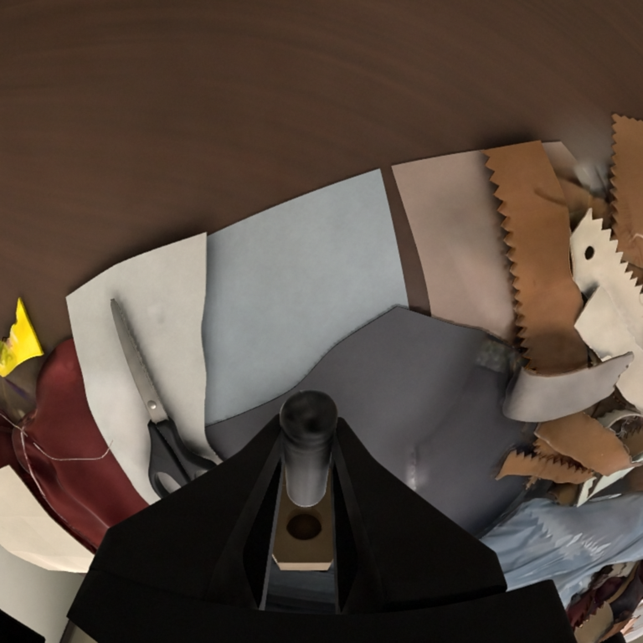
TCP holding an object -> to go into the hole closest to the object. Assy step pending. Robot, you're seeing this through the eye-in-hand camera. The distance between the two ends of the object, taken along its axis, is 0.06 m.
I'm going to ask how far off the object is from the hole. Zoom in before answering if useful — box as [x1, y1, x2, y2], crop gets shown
[220, 400, 380, 560]
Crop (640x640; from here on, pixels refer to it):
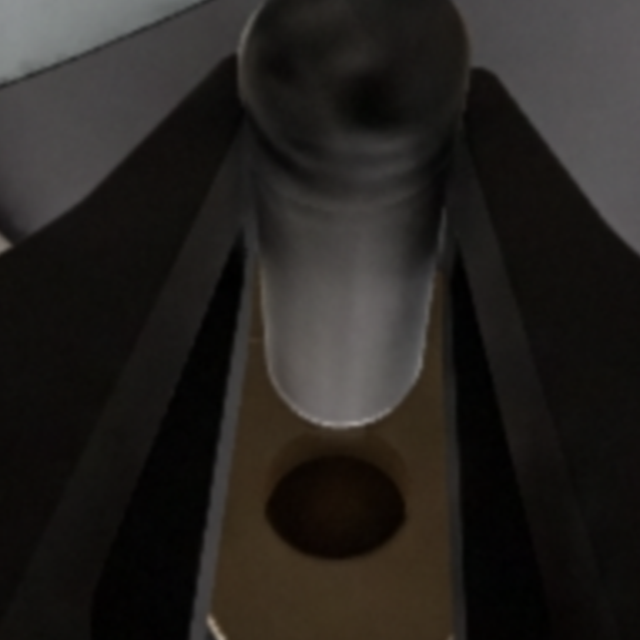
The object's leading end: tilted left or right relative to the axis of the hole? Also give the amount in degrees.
right, 1°
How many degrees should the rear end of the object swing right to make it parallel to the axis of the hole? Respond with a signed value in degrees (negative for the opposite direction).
1
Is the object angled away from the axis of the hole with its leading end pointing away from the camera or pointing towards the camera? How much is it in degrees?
towards, 4°
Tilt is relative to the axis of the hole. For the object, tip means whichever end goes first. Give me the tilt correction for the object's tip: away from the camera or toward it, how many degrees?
Away from the camera, 4°
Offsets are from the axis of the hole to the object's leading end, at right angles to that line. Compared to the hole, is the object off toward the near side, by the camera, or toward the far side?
Toward the far side, 4.7 mm.
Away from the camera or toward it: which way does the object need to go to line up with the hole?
toward
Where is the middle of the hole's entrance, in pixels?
(336, 491)
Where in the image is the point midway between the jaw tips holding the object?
(357, 115)
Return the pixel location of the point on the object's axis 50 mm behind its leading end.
(347, 105)
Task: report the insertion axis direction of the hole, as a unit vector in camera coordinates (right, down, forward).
[-0.06, 0.78, 0.63]
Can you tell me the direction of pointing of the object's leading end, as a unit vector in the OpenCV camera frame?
[-0.05, 0.81, 0.58]
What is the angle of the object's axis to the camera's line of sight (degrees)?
25°
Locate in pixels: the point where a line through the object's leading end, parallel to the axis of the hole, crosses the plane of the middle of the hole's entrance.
(337, 457)
